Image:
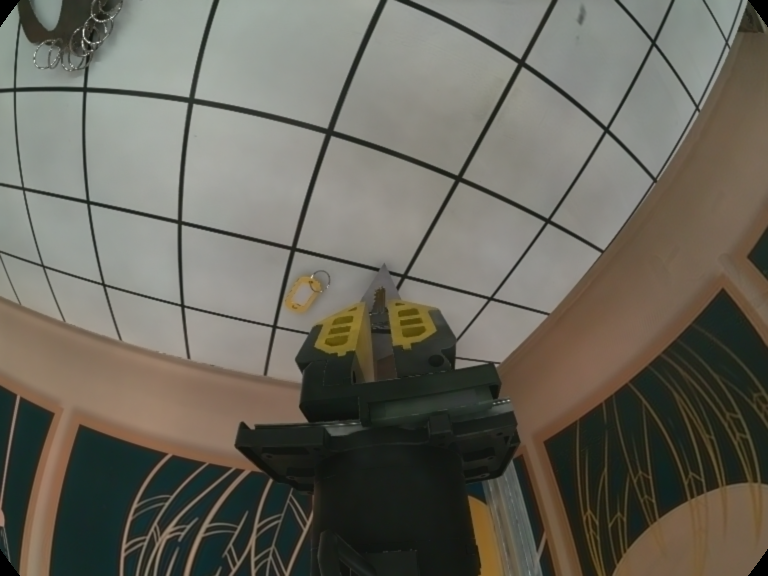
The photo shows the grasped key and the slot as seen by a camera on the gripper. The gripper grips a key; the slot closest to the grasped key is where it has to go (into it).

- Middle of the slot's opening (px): (379, 331)
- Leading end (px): (379, 327)
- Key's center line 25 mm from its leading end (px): (379, 310)
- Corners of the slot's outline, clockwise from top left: (360, 328), (399, 329), (399, 334), (359, 332)
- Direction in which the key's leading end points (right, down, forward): [-0.01, 0.51, 0.86]
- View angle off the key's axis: 24°
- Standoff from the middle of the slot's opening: 4.7 mm
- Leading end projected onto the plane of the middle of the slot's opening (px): (379, 331)
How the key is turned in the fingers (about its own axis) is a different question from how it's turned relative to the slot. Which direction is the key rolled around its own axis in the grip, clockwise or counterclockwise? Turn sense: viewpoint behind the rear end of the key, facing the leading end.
Counterclockwise
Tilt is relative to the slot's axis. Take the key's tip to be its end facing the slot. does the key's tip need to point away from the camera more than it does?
no
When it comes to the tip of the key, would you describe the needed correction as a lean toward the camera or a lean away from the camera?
Toward
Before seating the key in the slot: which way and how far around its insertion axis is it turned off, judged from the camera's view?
counterclockwise 14°
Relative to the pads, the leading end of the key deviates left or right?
Left
